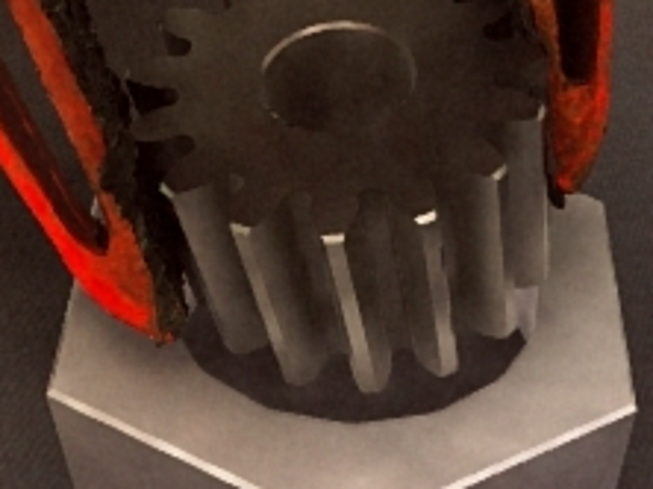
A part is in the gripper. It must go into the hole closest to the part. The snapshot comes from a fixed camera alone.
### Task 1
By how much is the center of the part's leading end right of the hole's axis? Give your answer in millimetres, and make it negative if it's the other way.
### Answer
2

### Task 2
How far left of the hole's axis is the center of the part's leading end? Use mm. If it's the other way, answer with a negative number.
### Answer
-2

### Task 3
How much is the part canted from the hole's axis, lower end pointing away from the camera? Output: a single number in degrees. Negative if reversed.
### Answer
8

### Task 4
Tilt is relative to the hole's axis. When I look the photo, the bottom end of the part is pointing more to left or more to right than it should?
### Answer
right

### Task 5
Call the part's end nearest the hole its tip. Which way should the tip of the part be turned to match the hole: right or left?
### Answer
Left

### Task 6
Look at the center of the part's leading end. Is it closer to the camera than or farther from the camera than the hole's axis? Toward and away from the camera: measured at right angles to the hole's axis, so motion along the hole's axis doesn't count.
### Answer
farther

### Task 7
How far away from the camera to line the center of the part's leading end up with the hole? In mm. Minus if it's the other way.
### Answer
-2

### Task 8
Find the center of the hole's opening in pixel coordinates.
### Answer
(356, 284)

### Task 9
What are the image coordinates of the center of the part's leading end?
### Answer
(372, 245)

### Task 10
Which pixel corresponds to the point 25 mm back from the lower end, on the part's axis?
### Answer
(337, 77)

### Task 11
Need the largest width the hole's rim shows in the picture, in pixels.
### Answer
371 px

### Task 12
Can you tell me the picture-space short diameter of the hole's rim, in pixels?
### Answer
251 px

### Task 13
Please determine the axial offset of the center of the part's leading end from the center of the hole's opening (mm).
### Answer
5 mm

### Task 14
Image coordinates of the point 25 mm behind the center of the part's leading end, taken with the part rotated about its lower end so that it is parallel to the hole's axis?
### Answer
(374, 54)
